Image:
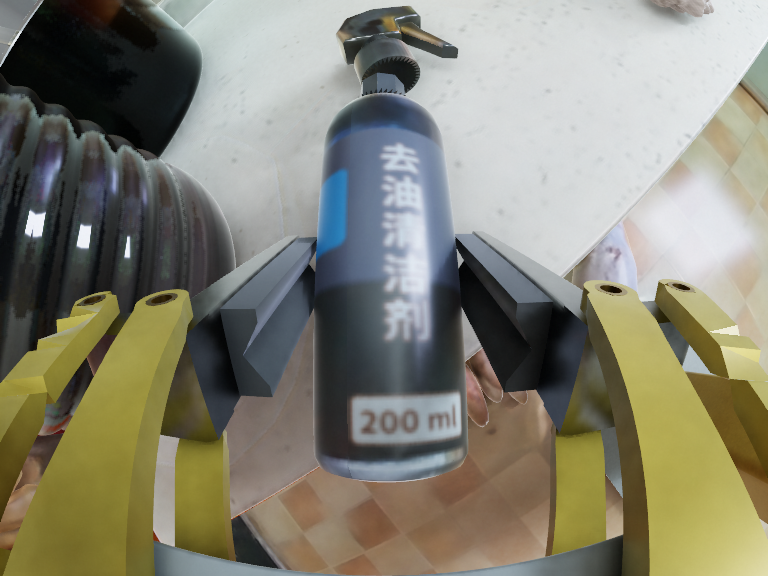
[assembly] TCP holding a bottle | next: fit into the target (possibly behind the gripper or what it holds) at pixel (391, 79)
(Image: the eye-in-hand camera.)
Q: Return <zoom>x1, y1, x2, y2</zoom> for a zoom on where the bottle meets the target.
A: <zoom>280, 10, 480, 210</zoom>
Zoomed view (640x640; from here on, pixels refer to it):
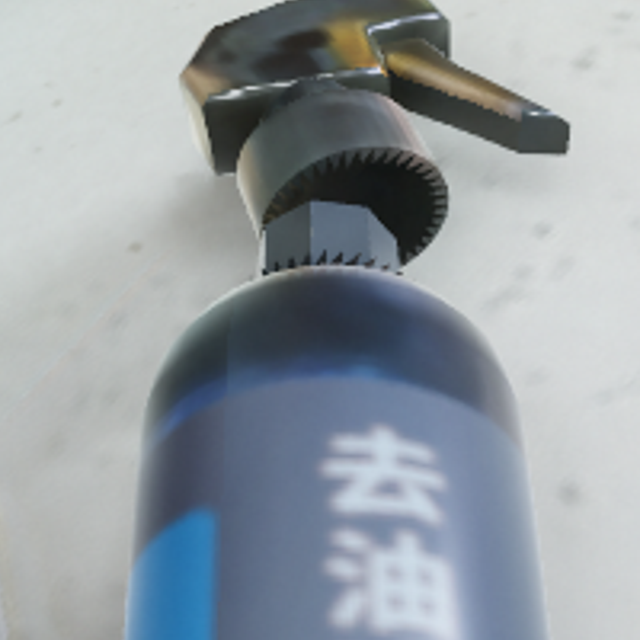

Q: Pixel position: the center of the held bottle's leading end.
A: (326, 251)

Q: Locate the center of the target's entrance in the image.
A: (356, 221)

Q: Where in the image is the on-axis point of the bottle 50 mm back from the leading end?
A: (333, 518)

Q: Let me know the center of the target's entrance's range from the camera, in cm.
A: 18.1 cm

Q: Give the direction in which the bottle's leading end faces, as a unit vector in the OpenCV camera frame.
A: [-0.02, -0.96, 0.28]

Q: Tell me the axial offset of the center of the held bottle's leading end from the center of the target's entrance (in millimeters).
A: 5.0 mm

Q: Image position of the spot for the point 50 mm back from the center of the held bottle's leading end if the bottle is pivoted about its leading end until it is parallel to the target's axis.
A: (433, 515)

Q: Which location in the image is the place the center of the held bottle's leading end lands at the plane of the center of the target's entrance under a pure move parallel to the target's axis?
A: (317, 229)

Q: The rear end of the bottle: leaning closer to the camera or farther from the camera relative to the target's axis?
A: Closer

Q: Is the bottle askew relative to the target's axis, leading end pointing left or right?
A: Right
